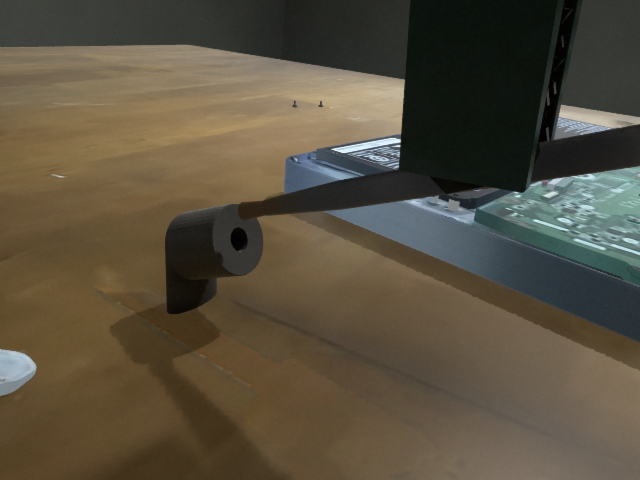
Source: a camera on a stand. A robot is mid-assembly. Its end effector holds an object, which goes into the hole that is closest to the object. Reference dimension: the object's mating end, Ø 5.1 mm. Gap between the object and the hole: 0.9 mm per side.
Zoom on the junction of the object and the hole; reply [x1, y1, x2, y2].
[190, 90, 370, 270]
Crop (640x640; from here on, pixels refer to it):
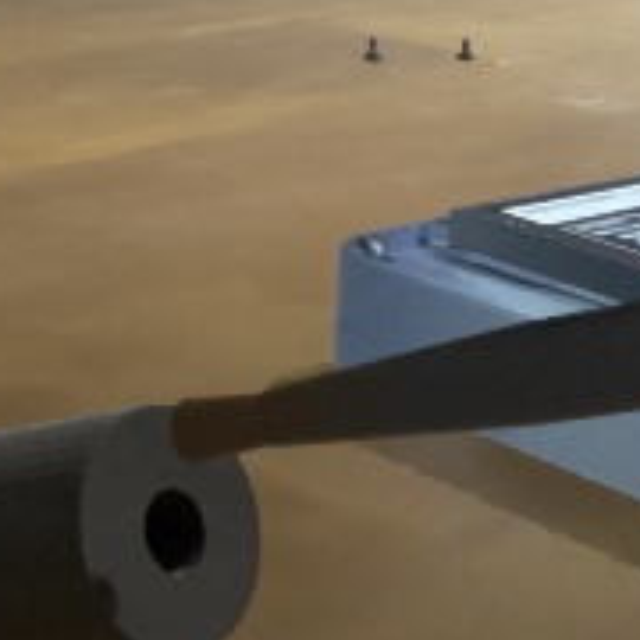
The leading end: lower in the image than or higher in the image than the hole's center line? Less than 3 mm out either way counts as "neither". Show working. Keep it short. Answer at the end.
Leading end at [193, 431], hole at [175, 531]
Gap along the axis ≈ 6.4 mm
Pushed straight in, it lands at [134, 441]
Its miss has a component of 94.4 px toward the top of the picture
Scale that way ≈ 12.62 px/mm
Offset = 94.4 / 12.62 = 7.5 mm
So: higher
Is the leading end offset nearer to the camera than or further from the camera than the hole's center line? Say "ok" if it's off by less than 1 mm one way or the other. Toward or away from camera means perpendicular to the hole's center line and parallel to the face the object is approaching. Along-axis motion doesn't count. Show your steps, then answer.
Leading end at [193, 431], hole at [175, 531]
Gap along the axis ≈ 6.4 mm
Pushed straight in, it lands at [134, 441]
Its miss has a component of 25.8 px nearer to the camera
Scale that way ≈ 8.92 px/mm
Offset = 25.8 / 8.92 = 2.9 mm
So: nearer
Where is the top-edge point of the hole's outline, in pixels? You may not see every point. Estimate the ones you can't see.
[168, 487]
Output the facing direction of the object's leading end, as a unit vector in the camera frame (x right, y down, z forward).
[-0.81, 0.09, 0.57]
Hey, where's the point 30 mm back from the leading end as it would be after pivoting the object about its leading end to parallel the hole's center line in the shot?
[515, 375]
